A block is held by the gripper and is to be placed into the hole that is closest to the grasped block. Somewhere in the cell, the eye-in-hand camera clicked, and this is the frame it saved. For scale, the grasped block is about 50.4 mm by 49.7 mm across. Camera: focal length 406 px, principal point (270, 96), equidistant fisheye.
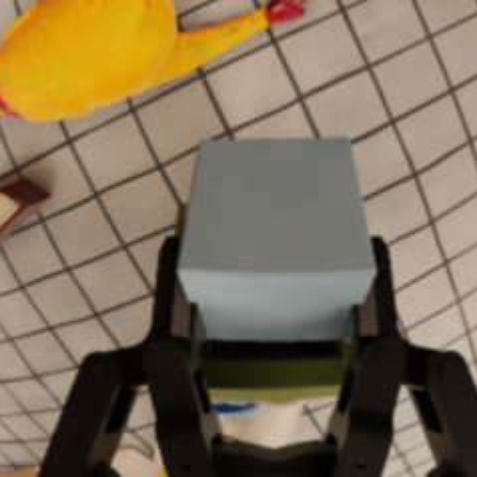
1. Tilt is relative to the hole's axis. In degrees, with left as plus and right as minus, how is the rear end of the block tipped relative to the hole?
+4.4°
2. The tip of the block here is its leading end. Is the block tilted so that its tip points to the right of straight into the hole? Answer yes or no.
yes
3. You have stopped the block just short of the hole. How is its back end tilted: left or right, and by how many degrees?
Left, 4.4°
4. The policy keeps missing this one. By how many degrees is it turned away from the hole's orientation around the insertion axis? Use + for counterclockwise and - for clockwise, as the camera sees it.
-1.7°
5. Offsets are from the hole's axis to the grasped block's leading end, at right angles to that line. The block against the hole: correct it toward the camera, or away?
away
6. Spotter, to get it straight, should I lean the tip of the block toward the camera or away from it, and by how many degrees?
Toward the camera, 1.8°
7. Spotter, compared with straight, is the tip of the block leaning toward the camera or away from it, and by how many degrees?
Away from the camera, 1.8°
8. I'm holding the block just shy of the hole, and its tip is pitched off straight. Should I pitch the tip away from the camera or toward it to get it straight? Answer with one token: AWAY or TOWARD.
TOWARD
